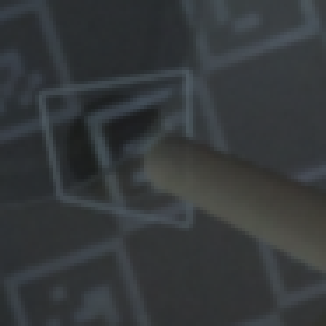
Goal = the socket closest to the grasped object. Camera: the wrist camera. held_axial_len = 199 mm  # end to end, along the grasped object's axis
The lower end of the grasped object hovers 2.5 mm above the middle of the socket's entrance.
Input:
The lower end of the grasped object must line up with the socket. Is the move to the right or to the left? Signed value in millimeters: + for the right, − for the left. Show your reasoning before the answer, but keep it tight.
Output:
Leading end at (172, 162), socket at (135, 146)
Gap along the axis ≈ 2.5 mm
Pushed straight in, it lands at (168, 158)
Its miss has a component of 33.6 px to the right
Scale that way ≈ 9.58 px/mm
Offset = 33.6 / 9.58 = 3.5 mm
Final answer: -3.5
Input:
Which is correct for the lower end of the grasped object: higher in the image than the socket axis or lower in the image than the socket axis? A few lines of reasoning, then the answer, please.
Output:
Leading end at (172, 162), socket at (135, 146)
Gap along the axis ≈ 2.5 mm
Pushed straight in, it lands at (168, 158)
Its miss has a component of 12.8 px toward the bottom of the picture
Scale that way ≈ 9.59 px/mm
Offset = 12.8 / 9.59 = 1.3 mm
Final answer: lower
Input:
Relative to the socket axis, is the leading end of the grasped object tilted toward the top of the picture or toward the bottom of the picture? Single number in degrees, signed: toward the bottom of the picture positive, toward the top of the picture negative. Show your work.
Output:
Leading end at (172, 162)
30 mm back along its center line: (246, 196)
If it were straight, that would be at (224, 222)
The difference has a component of 25.2 px toward the top of the picture
At about 11.03 px/mm, that's 25.2 / 11.03 = 2.3 mm
Its back end leans asin(2.3 / 30) = 4° that way, so its leading end points toward the bottom of the picture
Final answer: 4
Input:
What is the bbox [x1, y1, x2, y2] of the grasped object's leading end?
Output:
[143, 133, 201, 192]
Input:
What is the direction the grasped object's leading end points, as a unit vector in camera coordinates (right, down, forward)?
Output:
[-0.23, 0.01, 0.97]
